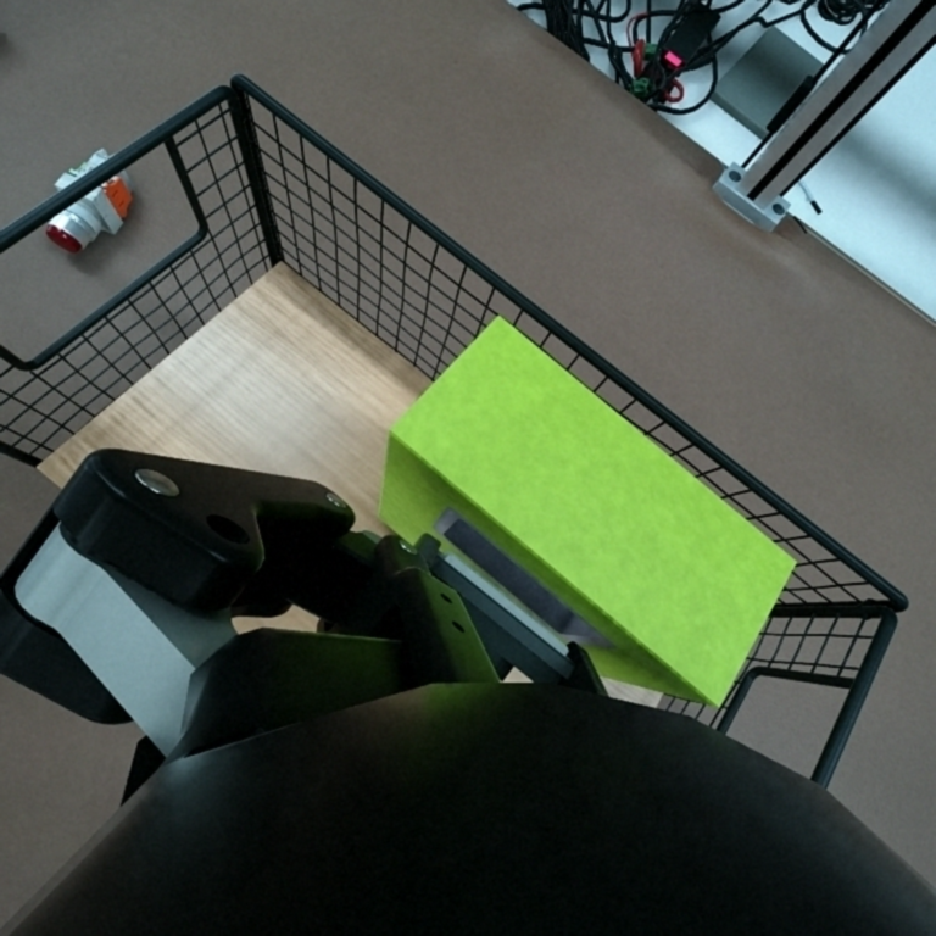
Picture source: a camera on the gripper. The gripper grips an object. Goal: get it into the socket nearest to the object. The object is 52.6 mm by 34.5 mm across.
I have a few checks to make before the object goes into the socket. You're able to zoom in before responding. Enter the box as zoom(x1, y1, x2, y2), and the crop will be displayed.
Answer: zoom(370, 460, 640, 730)
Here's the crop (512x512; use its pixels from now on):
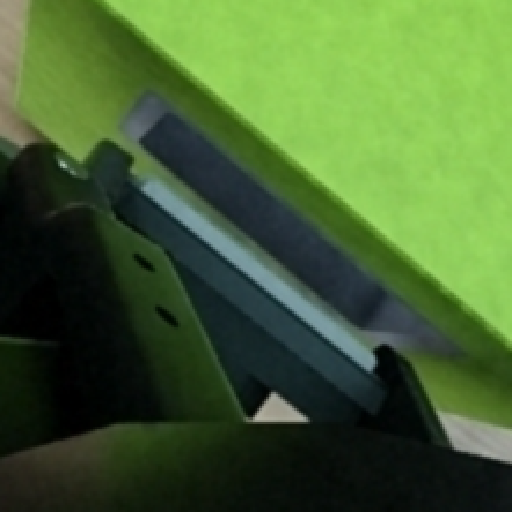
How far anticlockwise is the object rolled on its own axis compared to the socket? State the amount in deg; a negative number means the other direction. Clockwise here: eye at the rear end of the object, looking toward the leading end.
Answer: -1.4
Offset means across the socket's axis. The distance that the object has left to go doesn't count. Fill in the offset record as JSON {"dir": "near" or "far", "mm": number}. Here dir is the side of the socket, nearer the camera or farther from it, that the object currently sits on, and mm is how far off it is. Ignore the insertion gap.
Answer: {"dir": "near", "mm": 4.2}
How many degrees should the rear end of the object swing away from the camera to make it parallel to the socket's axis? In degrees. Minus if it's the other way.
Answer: -12.0
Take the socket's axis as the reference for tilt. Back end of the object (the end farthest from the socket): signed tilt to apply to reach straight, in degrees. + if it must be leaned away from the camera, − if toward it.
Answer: -12.0°
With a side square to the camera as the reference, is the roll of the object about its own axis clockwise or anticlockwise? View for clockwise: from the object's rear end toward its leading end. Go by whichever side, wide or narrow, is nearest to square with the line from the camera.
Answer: clockwise
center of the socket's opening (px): (273, 230)
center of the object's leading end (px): (254, 254)
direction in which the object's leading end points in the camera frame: [0.62, -0.77, 0.12]
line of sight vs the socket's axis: 77.5°
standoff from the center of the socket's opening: 6.1 mm
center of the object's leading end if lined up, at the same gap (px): (251, 259)
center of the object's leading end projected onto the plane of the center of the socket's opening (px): (276, 225)
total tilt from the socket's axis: 12.0°
